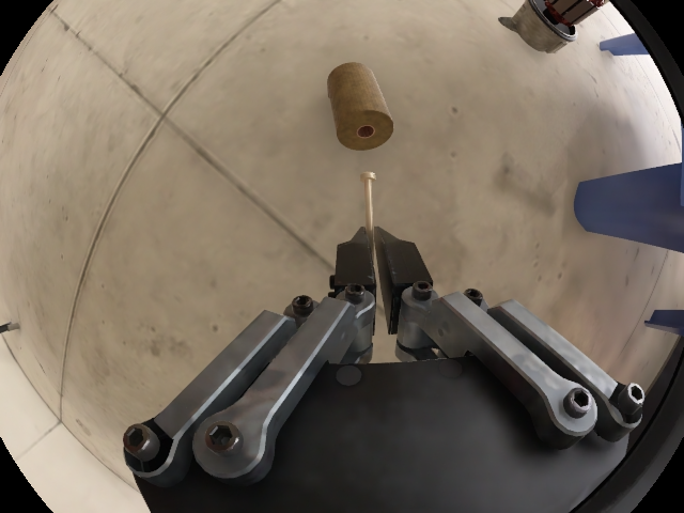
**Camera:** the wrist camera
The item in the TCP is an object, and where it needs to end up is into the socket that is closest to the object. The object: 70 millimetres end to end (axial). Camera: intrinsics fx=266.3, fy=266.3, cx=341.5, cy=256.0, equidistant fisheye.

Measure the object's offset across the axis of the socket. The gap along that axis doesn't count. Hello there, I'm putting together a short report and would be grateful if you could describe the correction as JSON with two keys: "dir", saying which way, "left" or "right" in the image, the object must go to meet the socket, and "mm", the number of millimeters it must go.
{"dir": "right", "mm": 5}
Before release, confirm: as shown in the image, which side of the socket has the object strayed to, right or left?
Left
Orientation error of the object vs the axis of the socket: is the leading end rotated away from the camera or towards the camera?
Towards
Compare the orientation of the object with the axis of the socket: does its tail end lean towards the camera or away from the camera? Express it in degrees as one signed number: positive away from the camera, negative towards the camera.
12.6
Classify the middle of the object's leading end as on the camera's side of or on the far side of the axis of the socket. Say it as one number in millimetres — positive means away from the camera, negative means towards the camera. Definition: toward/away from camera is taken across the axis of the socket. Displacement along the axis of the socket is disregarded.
7
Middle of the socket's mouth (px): (365, 131)
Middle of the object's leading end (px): (367, 173)
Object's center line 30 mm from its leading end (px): (369, 231)
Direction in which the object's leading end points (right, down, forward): [-0.01, -1.00, 0.09]
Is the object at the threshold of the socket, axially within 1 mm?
No
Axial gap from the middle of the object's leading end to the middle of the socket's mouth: 23 mm
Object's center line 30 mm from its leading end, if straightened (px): (379, 225)
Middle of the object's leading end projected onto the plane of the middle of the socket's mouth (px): (359, 142)
